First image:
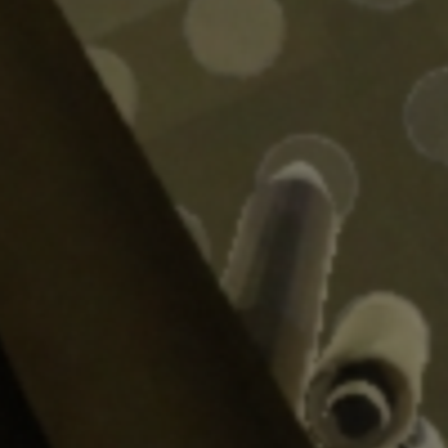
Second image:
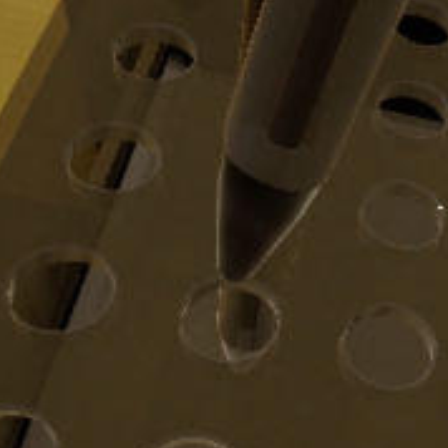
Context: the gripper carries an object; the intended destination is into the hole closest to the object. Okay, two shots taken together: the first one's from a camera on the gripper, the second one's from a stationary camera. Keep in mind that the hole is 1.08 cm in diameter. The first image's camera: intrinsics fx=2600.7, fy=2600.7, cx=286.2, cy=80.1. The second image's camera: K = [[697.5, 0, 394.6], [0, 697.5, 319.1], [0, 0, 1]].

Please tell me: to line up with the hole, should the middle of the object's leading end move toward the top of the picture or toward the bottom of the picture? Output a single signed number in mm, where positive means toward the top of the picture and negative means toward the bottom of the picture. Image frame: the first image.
0

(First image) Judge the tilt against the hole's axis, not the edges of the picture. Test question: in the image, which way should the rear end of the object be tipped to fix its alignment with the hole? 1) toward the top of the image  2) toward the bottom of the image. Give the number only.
1

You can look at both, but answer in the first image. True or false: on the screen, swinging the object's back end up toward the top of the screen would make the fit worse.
False

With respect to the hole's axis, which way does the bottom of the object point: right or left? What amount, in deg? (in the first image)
2° right

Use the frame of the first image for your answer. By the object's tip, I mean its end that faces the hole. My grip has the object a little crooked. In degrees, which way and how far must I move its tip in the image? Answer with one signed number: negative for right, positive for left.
2°
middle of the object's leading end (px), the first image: (301, 175)
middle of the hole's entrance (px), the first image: (307, 183)
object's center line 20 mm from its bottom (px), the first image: (287, 234)
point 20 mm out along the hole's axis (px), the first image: (300, 173)
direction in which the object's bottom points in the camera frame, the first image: [0.08, -0.28, 0.96]
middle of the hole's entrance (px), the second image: (230, 317)
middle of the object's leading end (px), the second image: (231, 275)
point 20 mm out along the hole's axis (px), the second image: (233, 213)
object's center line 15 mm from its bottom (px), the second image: (276, 158)
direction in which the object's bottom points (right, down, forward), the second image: [-0.41, 0.68, 0.60]
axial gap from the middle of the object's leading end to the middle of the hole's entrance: 10 mm
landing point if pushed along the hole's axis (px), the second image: (230, 320)
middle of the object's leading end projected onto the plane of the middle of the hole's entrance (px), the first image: (304, 181)

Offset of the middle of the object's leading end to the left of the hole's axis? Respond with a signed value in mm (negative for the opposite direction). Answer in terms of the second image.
0
